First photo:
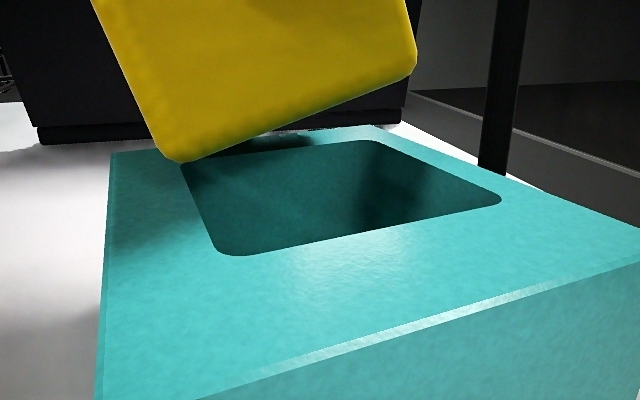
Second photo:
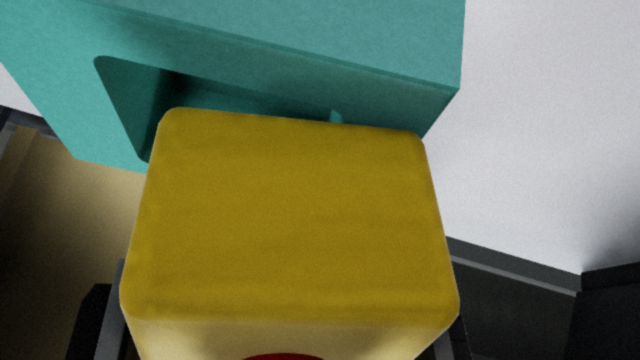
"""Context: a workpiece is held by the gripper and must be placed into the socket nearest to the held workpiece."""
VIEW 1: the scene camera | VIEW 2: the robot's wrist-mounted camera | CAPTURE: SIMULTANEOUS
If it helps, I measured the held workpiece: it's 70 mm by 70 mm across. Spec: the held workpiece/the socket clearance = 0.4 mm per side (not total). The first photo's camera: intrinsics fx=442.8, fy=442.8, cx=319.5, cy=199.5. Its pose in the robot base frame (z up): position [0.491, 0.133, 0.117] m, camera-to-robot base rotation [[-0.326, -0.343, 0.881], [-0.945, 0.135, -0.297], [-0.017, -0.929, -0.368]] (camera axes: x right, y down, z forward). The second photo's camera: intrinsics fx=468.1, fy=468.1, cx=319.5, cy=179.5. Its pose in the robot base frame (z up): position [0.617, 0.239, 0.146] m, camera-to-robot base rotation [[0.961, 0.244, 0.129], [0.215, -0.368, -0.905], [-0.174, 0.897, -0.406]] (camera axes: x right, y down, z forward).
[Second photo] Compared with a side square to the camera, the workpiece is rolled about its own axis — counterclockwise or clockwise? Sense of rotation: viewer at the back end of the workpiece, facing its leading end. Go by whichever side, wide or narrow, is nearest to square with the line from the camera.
clockwise
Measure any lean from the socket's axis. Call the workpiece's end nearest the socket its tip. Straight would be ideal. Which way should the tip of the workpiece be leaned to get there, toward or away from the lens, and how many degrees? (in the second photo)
Toward the lens, 16°
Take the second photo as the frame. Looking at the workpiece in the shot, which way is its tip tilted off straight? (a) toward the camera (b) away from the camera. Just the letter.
b
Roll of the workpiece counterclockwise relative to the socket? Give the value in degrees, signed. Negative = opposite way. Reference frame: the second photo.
-1
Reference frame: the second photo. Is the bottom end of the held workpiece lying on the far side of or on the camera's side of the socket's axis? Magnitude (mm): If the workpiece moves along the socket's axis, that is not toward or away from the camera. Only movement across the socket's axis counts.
7.8 mm to the camera's side
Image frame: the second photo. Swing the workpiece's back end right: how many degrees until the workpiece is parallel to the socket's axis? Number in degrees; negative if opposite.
-8
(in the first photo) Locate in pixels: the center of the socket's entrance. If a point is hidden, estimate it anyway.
(321, 178)
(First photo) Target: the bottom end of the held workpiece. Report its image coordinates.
(274, 117)
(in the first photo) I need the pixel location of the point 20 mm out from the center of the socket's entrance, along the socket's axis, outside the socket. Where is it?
(320, 107)
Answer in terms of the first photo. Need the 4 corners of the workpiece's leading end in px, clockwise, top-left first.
(168, 147), (328, 87), (420, 74), (178, 169)
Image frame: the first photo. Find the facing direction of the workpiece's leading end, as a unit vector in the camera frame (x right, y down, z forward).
[0.32, 0.90, 0.30]
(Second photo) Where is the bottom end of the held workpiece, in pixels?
(284, 188)
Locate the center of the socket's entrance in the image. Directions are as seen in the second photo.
(224, 142)
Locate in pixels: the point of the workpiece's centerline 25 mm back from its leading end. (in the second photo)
(283, 259)
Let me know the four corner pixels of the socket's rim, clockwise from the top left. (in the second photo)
(86, 50), (347, 112), (312, 200), (140, 162)
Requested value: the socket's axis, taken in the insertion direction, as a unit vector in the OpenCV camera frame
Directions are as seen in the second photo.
[0.17, -0.90, 0.41]
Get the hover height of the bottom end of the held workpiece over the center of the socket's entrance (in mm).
14.0
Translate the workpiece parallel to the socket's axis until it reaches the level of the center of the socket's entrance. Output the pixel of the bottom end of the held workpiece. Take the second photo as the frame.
(292, 149)
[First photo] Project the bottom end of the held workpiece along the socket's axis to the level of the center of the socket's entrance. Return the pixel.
(276, 160)
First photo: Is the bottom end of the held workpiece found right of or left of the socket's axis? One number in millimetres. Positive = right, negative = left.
-13.2
